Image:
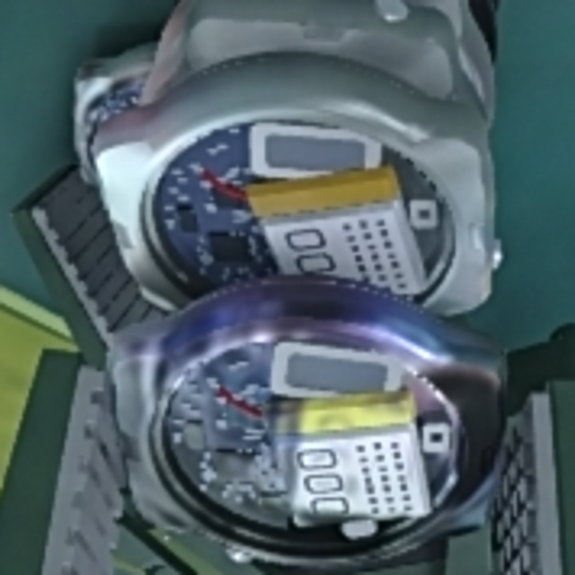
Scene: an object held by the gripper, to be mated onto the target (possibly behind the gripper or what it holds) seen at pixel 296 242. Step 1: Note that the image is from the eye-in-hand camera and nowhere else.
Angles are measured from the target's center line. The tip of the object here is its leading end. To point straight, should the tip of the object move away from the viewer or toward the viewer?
toward

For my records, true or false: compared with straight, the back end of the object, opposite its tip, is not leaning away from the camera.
True

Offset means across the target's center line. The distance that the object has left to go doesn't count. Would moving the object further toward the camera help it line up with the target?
Yes

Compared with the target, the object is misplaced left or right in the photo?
Right

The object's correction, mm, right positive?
-4.0 mm

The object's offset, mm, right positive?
4.0 mm
